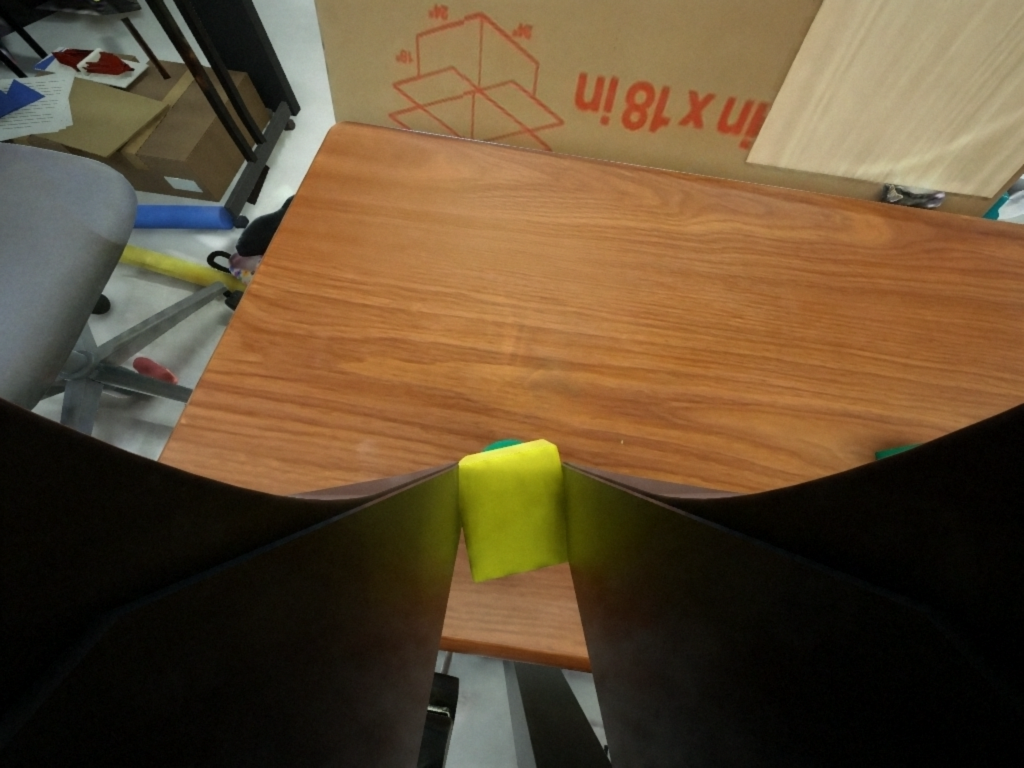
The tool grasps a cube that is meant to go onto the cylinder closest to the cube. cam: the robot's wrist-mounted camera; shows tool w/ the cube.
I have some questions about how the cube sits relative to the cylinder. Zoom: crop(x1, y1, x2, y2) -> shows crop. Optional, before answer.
crop(450, 380, 630, 560)
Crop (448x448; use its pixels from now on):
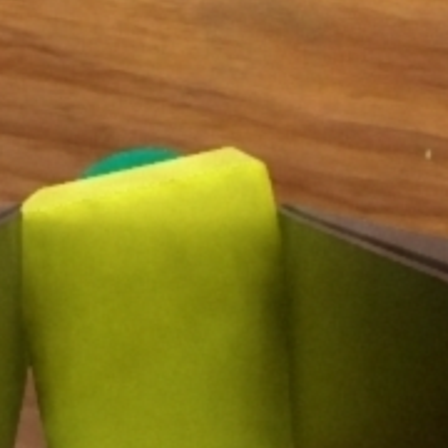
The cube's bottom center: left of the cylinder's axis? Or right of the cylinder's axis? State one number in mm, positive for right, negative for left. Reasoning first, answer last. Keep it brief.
Bottom at (157, 276), cylinder at (150, 246)
Gap along the axis ≈ 6.0 mm
Pushed straight on, it lands at (154, 279)
Its miss has a component of 3.9 px right
Scale that way ≈ 6.92 px/mm
Offset = 3.9 / 6.92 = 0.6 mm
=> 0.6
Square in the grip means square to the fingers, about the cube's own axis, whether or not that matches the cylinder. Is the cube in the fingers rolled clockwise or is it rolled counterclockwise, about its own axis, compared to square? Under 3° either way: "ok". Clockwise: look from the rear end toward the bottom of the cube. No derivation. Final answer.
counterclockwise
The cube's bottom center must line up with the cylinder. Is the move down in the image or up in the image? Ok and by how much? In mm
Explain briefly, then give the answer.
Bottom at (157, 276), cylinder at (150, 246)
Gap along the axis ≈ 6.0 mm
Pushed straight on, it lands at (154, 279)
Its miss has a component of 33.0 px down in the image
Scale that way ≈ 7.18 px/mm
Offset = 33.0 / 7.18 = 4.6 mm
=> 4.6 mm up
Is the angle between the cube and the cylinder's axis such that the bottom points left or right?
right
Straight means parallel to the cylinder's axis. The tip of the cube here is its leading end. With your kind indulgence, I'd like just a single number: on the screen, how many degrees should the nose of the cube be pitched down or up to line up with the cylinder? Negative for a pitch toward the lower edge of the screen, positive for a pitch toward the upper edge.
-17°
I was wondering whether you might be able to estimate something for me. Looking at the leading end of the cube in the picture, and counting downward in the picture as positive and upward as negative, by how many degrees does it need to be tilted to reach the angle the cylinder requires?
+17°
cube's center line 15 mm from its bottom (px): (158, 303)
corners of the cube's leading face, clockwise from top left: (32, 188), (236, 145), (283, 365), (76, 410)
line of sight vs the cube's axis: 12°
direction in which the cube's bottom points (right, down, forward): [-0.01, 0.09, 1.00]
